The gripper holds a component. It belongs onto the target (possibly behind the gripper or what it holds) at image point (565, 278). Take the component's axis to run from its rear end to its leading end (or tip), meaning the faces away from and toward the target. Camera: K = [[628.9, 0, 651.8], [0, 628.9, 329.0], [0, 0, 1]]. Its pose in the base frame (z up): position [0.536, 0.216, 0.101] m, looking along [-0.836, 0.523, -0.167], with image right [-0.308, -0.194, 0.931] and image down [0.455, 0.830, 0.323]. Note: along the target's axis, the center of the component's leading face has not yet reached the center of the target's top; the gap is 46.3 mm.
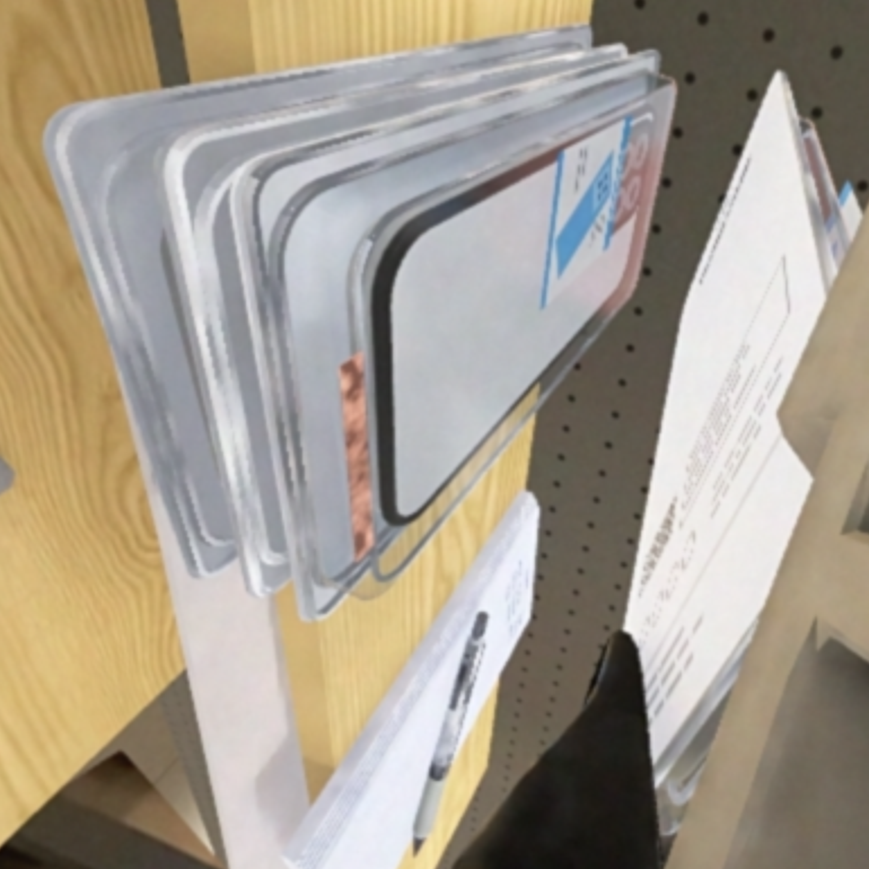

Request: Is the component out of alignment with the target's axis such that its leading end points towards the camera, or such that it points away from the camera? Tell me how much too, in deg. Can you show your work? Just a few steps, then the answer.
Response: If it were straight, the component would be seen about 86° from end-on
It's seen about 98° from end-on
Its rear end leans 98 - 86 = 12° away from the camera, so its leading end points towards the camera
Answer: towards, 12 degrees

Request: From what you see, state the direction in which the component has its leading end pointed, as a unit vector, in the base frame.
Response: [0.19, -0.10, -0.98]

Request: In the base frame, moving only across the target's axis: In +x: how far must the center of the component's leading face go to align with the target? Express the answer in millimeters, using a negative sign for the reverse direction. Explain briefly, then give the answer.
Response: Move down in the image ≈ -0.6 mm, along [0.50, 0.86, 0.00]
Move away from the camera ≈ 9.7 mm, along [-0.86, 0.50, 0.00]
x: -0.6 × 0.5 + 9.7 × -0.86 = -8.6 mm
Answer: -8.6

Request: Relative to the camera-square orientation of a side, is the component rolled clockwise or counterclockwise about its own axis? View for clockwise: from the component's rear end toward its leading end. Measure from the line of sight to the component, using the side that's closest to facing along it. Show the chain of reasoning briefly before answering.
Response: Across its leading end, its midline runs from [653, 465] to [794, 140]
Square to the camera, that would run from [648, 518] to [776, 139]
So it's rolled about 31° counterclockwise
Answer: counterclockwise

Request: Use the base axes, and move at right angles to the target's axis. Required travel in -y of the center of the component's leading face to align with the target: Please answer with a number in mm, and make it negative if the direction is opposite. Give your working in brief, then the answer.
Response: Move down in the image ≈ -0.6 mm, along [0.50, 0.86, 0.00]
Move away from the camera ≈ 9.7 mm, along [-0.86, 0.50, 0.00]
y: -0.6 × 0.86 + 9.7 × 0.5 = 4.3 mm
Answer: -4.3

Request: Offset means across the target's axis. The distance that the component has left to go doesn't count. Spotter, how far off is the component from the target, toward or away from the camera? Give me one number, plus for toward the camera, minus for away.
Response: +9.7 mm

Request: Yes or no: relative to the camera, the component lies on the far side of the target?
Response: No

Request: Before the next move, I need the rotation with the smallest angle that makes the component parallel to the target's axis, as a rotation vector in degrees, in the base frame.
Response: [6, 11, 0]

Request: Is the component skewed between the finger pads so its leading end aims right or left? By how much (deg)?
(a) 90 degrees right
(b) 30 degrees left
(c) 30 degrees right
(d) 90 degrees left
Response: d

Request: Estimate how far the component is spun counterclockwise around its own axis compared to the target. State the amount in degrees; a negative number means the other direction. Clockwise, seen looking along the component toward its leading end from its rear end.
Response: 1
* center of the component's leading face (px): [712, 330]
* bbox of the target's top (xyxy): [328, 77, 682, 631]
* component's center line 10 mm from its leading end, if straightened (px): [748, 343]
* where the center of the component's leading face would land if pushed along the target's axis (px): [554, 276]
